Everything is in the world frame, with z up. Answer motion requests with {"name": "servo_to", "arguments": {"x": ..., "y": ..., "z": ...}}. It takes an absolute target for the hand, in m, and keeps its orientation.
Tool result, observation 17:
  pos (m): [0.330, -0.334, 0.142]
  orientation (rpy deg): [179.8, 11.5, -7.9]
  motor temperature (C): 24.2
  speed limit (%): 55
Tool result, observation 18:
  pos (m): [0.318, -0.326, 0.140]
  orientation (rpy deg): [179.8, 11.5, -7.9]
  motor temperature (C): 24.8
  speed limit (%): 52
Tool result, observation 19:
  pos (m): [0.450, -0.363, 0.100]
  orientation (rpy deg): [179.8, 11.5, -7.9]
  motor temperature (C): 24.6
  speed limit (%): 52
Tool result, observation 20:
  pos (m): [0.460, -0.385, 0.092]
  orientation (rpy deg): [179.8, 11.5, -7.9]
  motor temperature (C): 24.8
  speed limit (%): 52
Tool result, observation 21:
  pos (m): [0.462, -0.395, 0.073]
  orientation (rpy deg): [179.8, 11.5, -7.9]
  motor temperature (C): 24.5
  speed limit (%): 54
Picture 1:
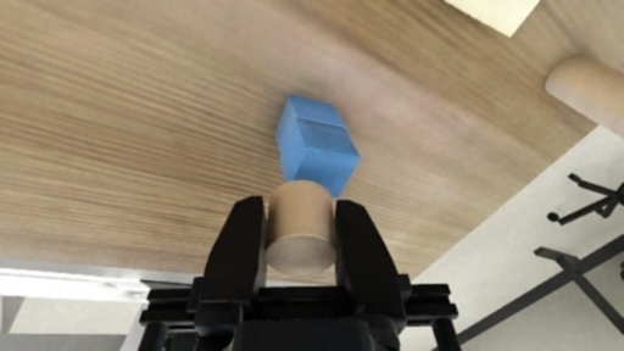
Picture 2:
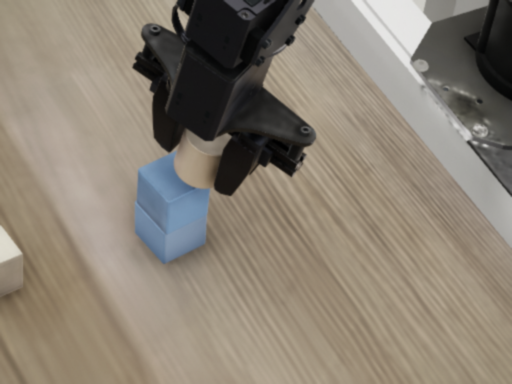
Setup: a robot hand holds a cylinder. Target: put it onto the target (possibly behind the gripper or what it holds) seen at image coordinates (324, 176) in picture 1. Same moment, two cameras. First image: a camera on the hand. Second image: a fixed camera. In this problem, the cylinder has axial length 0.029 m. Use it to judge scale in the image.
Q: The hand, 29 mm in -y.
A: {"name": "servo_to", "arguments": {"x": 0.462, "y": -0.424, "z": 0.073}}
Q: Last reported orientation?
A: [179.8, 11.5, -7.9]
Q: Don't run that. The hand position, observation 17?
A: [0.330, -0.334, 0.142]
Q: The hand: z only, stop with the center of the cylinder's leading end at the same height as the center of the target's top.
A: {"name": "servo_to", "arguments": {"x": 0.462, "y": -0.395, "z": 0.061}}
